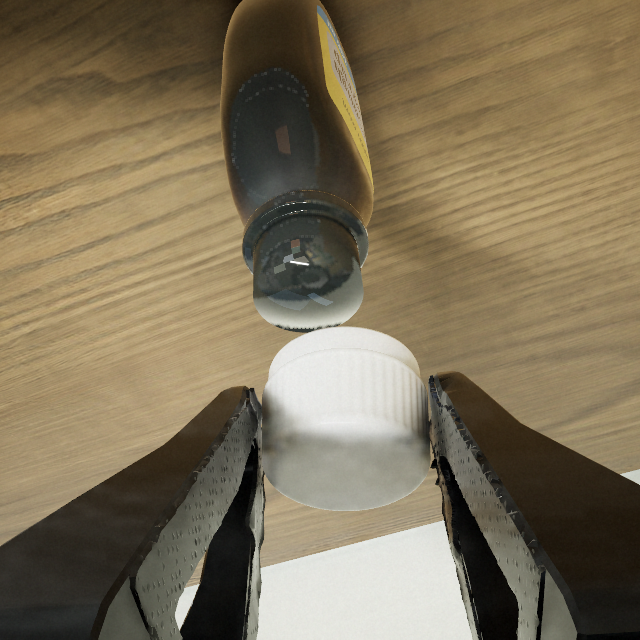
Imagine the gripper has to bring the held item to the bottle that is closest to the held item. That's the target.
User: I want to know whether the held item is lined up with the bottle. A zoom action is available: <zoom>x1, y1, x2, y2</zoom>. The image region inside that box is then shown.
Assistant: <zoom>150, 120, 540, 510</zoom>
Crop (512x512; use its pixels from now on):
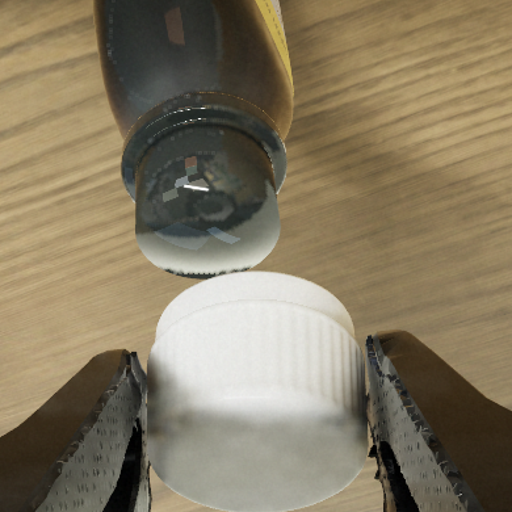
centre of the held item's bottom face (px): [254, 336]
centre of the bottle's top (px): [208, 231]
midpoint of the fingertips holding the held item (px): [256, 366]
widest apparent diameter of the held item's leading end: 197 px
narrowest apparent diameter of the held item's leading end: 126 px
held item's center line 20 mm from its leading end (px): [257, 454]
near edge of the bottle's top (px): [202, 177]
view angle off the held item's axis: 51°
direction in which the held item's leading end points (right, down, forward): [0.01, -0.72, 0.69]
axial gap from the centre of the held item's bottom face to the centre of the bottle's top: 24.6 mm
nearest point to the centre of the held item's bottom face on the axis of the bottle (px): [215, 349]
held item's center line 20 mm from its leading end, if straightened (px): [266, 455]
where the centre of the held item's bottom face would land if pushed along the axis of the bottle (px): [243, 218]

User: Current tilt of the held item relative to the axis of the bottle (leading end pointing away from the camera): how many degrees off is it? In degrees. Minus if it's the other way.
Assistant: 1

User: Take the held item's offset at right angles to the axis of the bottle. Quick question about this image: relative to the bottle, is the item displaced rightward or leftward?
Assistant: It's displaced rightward.

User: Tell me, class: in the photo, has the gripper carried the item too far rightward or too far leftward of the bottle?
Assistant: It has carried it too far rightward.

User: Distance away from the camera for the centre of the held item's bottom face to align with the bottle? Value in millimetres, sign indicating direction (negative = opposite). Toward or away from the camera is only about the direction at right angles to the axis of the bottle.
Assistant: 2.4

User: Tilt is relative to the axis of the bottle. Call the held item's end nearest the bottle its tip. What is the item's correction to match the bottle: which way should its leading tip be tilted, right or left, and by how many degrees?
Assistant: Left, 3 degrees

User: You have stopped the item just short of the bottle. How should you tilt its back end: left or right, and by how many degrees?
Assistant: Right, 3°
